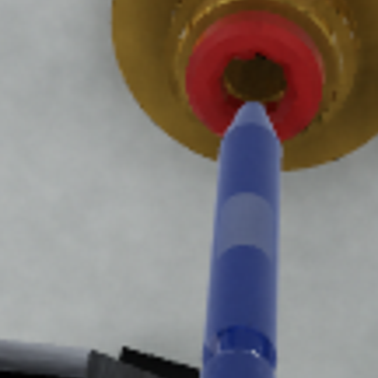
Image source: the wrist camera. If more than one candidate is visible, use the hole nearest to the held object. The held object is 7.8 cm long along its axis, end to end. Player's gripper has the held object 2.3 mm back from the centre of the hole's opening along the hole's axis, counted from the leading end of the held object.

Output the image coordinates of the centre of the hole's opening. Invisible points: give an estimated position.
(252, 88)

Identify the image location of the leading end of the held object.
(252, 113)

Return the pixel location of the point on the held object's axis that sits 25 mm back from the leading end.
(247, 205)

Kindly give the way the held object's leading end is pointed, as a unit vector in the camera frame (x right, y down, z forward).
[0.08, -0.46, 0.89]

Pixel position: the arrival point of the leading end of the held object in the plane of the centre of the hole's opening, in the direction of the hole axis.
(254, 105)

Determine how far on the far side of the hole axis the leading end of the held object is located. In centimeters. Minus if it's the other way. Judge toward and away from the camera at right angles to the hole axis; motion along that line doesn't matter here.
+0.23

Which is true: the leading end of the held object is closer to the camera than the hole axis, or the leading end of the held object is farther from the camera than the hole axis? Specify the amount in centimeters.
0.23 cm farther

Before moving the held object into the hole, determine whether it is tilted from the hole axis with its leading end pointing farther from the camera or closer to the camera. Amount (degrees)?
1° farther

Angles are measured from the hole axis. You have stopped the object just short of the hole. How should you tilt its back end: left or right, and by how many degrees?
Left, 4°

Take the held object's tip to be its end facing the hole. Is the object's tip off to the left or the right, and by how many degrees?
The left, 4°

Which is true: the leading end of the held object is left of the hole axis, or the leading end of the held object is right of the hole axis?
Right
